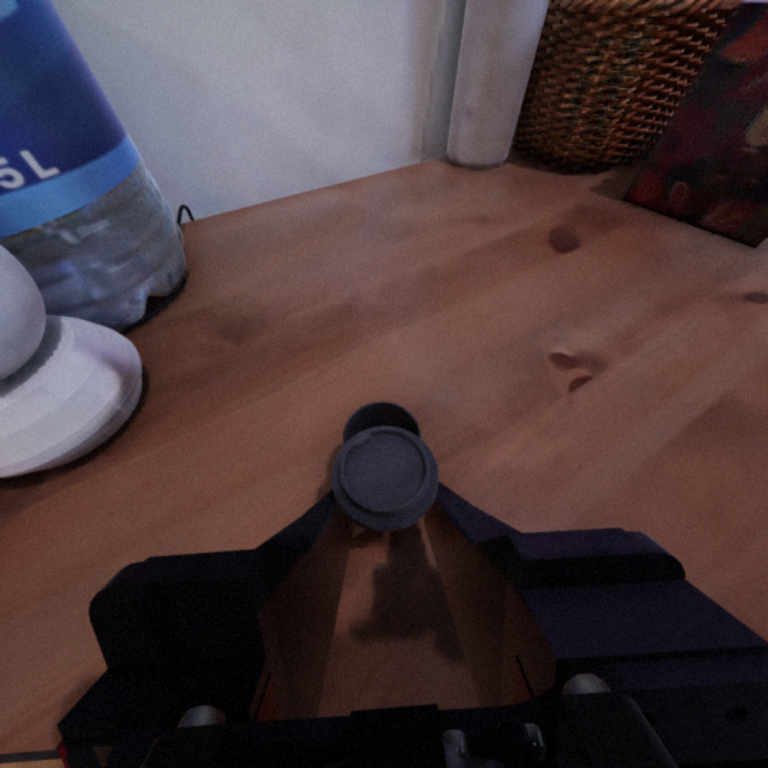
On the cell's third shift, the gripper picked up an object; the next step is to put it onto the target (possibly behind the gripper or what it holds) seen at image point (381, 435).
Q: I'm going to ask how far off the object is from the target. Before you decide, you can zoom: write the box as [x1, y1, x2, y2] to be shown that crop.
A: [240, 340, 530, 630]
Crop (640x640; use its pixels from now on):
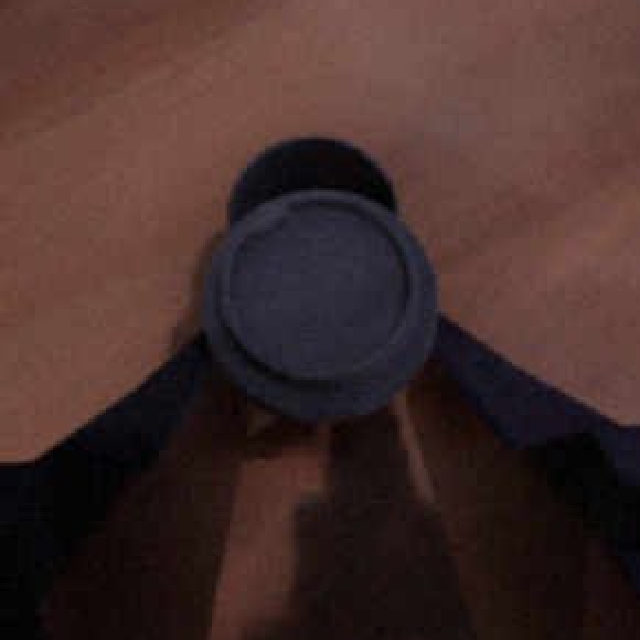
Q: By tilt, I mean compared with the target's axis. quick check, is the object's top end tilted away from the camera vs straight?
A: yes
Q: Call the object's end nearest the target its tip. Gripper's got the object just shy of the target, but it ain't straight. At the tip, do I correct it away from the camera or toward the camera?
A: Away
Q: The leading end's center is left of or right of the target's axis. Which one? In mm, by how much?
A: 0.5 mm right
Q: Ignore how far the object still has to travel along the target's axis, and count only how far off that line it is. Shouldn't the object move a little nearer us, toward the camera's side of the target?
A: No
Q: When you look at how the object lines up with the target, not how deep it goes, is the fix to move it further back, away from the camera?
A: Yes
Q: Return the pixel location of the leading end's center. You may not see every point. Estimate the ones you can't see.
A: x=320, y=298
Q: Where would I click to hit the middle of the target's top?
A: x=313, y=209
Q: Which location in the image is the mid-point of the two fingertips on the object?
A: x=323, y=320
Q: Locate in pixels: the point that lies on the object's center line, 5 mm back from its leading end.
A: x=319, y=285
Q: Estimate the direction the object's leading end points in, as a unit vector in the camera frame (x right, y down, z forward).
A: [0.03, 0.63, 0.77]
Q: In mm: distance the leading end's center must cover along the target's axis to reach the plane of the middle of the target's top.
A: 5.1 mm
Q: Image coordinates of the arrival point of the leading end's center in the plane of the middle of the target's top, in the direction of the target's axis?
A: x=320, y=308
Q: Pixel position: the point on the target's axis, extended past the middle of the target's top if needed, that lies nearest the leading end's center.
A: x=312, y=197
